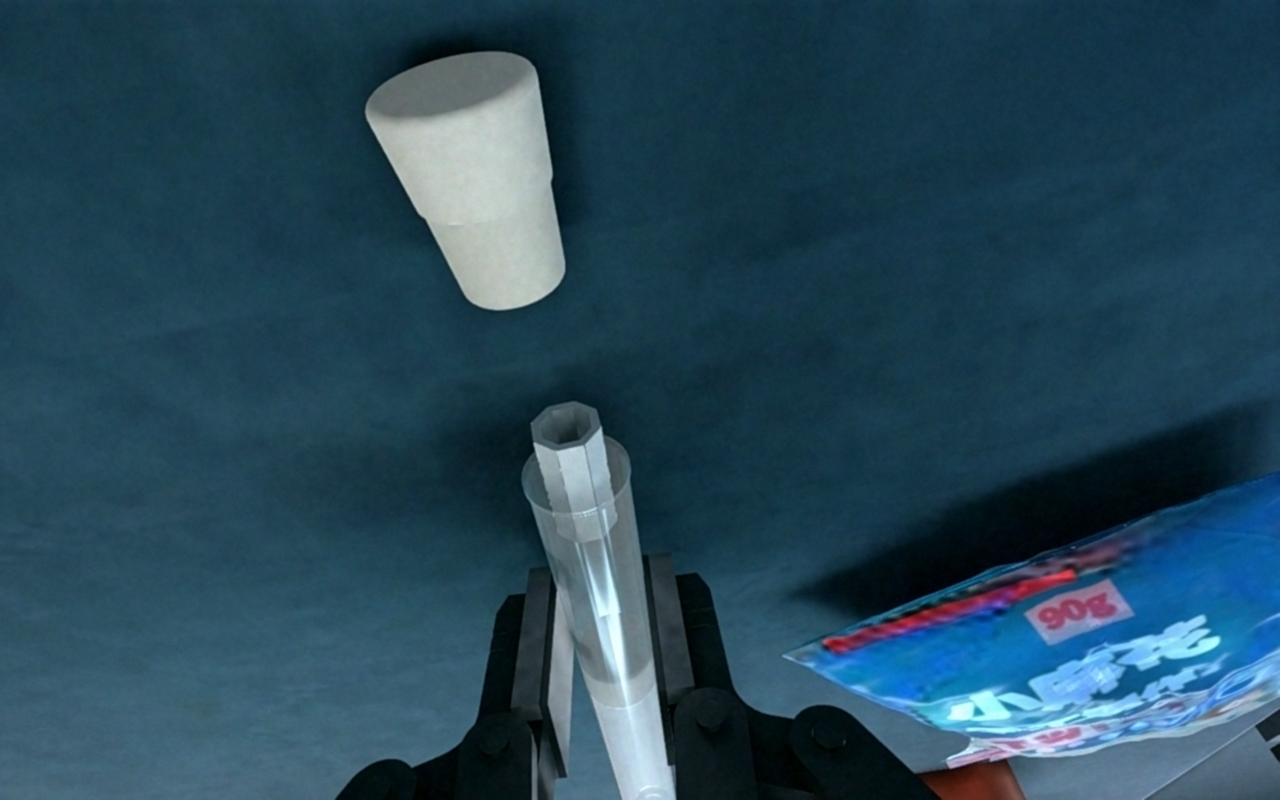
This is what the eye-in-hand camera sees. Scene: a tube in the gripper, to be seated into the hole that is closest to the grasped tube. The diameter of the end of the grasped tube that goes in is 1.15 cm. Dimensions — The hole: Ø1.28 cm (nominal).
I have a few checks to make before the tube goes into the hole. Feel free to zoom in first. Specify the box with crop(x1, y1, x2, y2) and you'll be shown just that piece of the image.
crop(300, 170, 780, 650)
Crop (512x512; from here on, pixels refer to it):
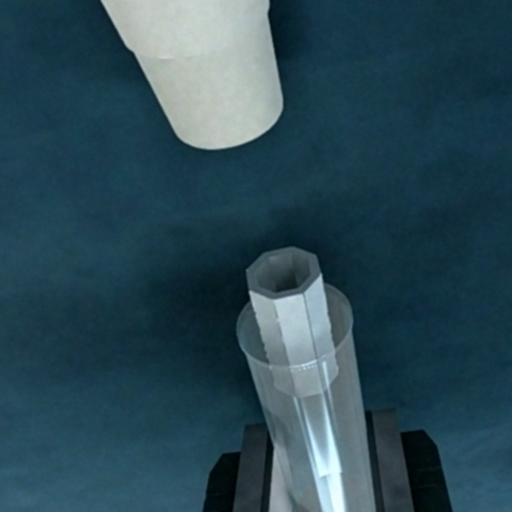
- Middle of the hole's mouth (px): [229, 116]
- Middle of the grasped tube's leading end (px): [283, 272]
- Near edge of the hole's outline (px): [239, 143]
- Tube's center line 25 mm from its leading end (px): [305, 372]
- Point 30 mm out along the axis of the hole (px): [281, 268]
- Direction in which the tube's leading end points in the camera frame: [-0.09, -0.75, -0.65]
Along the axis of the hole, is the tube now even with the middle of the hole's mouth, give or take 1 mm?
No
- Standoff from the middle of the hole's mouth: 28.3 mm
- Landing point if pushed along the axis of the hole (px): [234, 127]
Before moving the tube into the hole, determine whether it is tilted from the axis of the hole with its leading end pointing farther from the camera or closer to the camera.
Farther
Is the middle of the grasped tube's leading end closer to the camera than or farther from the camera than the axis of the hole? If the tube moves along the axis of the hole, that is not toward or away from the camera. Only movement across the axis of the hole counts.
Closer
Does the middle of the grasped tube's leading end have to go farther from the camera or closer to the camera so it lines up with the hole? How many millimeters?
2.7 mm farther
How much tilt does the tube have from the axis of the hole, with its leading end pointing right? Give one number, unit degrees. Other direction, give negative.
4
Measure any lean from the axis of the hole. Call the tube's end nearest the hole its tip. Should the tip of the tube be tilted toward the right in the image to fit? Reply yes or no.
no
